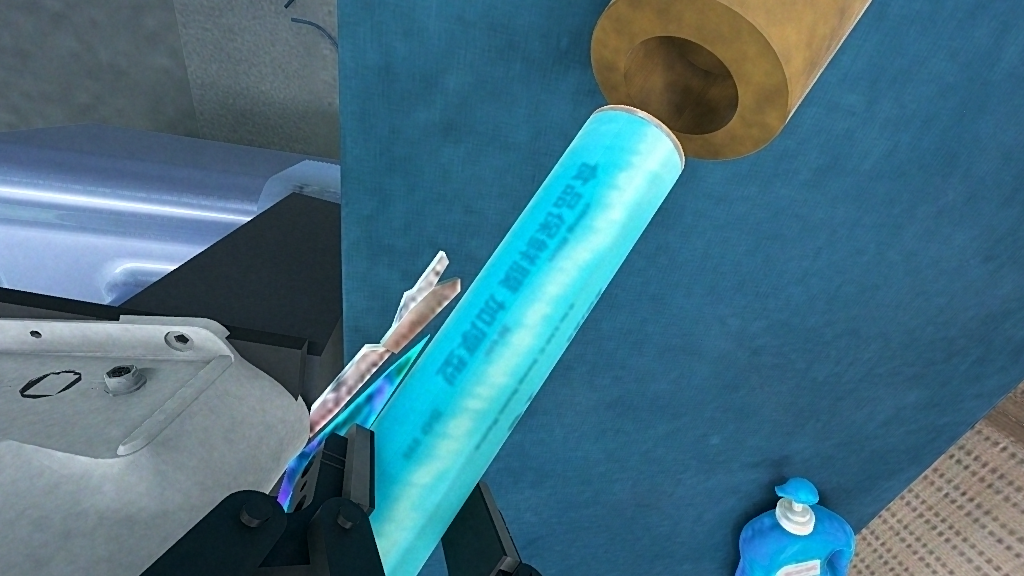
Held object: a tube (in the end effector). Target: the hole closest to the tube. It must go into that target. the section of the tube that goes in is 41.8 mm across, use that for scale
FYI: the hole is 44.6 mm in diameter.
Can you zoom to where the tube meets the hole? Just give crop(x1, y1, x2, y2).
crop(330, 0, 840, 510)
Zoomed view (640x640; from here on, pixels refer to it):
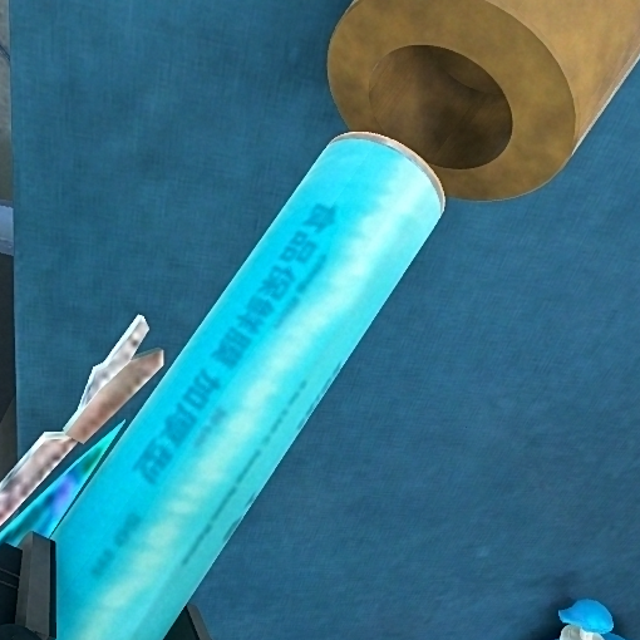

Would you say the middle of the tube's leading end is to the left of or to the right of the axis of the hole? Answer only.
left

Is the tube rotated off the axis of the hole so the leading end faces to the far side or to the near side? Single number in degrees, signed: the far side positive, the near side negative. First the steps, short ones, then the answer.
If it were straight, the tube would be seen about 61° from end-on
It's seen about 57° from end-on
Its rear end leans 61 - 57 = 4° to the near side, so its leading end points to the far side
=> 4

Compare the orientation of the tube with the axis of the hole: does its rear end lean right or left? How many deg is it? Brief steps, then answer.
Leading end at (383, 181)
50 mm back along its center line: (295, 309)
If it were straight, that would be at (291, 310)
The difference has a component of 2.9 px right
At about 3.25 px/mm, that's 2.9 / 3.25 = 0.9 mm
Its rear end leans asin(0.9 / 50) = 1° that way, so its leading end points left
=> right, 1°

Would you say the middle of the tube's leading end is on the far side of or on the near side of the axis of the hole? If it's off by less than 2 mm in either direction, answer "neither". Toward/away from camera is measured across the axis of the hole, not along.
far side

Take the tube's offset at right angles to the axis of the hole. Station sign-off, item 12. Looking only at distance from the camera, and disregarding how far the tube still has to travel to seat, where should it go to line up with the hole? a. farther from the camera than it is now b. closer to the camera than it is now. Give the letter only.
b

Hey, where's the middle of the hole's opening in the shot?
(434, 114)

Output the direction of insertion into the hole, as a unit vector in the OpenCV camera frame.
[0.58, -0.81, 0.03]

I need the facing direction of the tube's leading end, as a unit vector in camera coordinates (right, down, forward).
[0.57, -0.82, 0.11]

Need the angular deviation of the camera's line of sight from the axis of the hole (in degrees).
54°

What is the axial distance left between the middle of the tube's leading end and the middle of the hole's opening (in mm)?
19.8 mm

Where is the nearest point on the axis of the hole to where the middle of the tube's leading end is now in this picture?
(396, 167)

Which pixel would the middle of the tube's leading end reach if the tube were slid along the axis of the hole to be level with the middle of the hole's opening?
(418, 131)

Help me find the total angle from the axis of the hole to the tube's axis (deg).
4°
